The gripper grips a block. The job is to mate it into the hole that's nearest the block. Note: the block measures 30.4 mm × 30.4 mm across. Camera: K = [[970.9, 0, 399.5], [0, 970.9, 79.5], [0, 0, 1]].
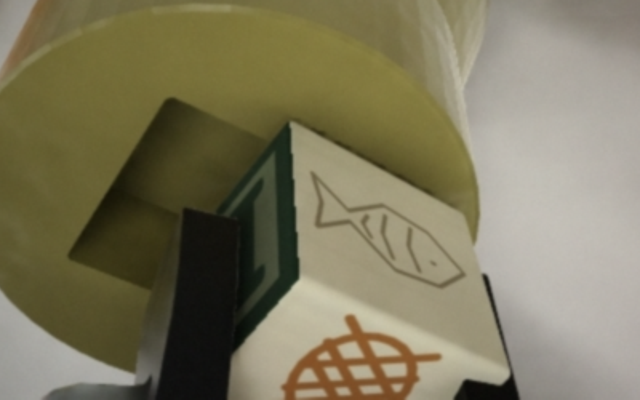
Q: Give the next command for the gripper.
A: Swing the block's back end 4.0 deg to the left and 4.1 deg further from the camera, pivoting on its leading end. Turn it 4.7 deg anticlockwise, as seen from its back end. Shift the block 13.4 mm to the left and 5.2 mm further from the camera. Then guide it straight in.

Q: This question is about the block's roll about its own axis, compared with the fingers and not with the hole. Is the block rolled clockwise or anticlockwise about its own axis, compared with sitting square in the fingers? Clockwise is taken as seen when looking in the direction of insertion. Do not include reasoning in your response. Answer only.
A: Clockwise

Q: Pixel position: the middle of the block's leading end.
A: (317, 239)

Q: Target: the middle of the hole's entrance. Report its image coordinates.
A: (225, 227)

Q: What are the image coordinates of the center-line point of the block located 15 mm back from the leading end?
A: (323, 316)

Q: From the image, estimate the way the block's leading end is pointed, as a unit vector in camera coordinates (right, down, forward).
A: [-0.12, -0.51, 0.85]

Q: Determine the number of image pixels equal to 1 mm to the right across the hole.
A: 6.8

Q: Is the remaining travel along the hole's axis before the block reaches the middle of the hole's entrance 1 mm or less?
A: No

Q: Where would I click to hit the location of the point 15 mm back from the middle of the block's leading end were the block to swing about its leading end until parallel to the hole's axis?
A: (314, 321)

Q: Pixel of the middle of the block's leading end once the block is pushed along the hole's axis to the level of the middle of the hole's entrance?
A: (318, 208)

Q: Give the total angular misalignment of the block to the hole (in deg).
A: 5.7
